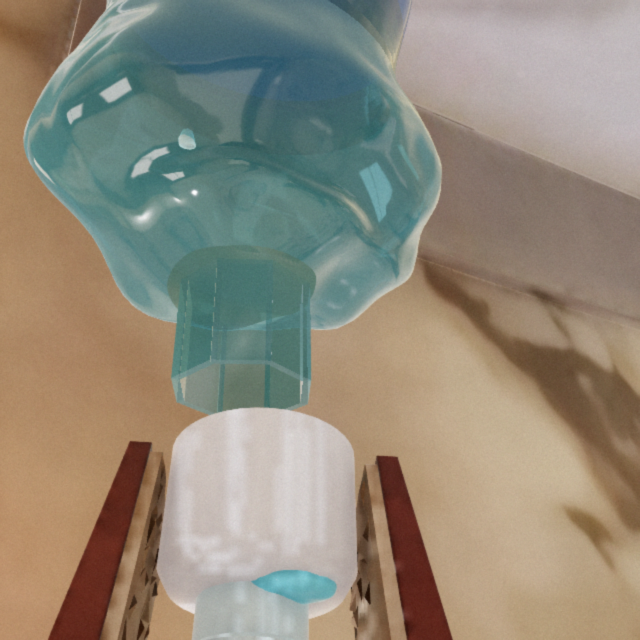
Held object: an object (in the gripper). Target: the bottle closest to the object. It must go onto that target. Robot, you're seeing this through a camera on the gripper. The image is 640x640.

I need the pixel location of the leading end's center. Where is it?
x=263, y=459
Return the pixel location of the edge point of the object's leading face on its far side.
x=260, y=502
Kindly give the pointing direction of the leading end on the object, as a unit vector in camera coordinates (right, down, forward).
[0.00, -0.75, 0.66]
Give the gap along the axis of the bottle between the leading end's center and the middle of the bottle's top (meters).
0.012 m
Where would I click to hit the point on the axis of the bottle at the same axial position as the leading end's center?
x=239, y=454
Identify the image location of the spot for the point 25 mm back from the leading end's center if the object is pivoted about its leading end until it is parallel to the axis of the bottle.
x=260, y=614
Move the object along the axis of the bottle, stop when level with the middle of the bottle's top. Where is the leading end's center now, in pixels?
x=265, y=397
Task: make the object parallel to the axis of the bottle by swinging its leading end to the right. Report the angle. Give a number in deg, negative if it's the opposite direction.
-2
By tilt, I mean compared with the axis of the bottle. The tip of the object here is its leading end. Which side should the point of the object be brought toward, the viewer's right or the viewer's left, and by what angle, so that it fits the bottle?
The viewer's left, 2°
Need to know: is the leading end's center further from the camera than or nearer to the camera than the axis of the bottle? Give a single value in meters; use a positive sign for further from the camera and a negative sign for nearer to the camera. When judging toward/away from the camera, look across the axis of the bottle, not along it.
0.002
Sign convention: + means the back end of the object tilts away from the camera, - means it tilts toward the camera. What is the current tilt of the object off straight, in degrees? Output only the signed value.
-10
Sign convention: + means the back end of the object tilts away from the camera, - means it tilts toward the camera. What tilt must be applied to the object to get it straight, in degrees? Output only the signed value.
+10
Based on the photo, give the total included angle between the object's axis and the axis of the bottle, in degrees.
10°
